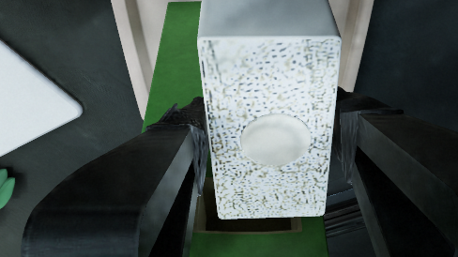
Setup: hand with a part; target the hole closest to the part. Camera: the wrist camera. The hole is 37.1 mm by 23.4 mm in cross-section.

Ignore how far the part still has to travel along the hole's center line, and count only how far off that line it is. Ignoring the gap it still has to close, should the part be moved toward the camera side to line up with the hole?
No
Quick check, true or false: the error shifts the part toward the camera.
True
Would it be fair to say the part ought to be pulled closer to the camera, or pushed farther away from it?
pushed
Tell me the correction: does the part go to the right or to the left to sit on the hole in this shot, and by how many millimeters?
To the left, 8 millimeters
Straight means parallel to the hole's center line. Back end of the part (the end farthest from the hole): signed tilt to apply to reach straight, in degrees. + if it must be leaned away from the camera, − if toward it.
-6°
